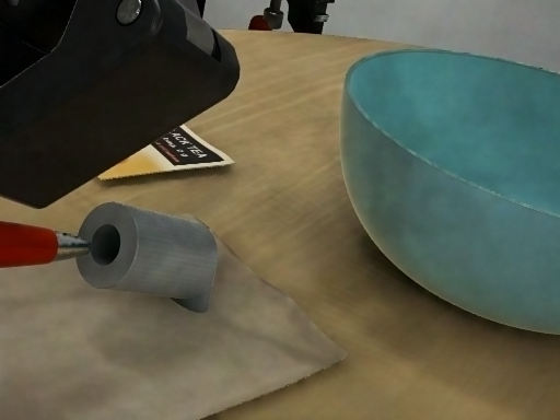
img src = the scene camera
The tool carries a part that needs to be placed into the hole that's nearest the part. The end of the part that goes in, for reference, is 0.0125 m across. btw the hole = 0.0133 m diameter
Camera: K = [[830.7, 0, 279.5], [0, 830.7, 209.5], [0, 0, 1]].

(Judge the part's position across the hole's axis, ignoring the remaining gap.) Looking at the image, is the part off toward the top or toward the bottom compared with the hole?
It's off toward the bottom of the image.
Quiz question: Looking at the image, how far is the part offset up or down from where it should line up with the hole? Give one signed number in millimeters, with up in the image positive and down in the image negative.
-1.7 mm
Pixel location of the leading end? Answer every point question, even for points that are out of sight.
(87, 247)
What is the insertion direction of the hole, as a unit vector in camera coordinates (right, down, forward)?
[0.56, 0.17, 0.81]
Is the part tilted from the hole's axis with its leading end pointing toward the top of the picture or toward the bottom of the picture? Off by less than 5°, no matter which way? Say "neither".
Up
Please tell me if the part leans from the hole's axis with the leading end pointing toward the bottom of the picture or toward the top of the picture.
Up
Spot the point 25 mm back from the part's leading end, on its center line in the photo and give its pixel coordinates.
(17, 245)
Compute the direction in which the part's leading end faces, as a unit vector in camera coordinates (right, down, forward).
[0.60, 0.06, 0.80]
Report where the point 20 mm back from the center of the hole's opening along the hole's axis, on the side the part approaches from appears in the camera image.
(56, 235)
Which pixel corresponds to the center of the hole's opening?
(105, 244)
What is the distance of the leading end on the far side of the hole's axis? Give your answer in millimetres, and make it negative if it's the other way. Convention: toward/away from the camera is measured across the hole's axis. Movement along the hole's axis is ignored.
-6.0
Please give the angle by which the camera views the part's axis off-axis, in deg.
50°
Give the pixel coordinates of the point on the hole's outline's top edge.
(109, 224)
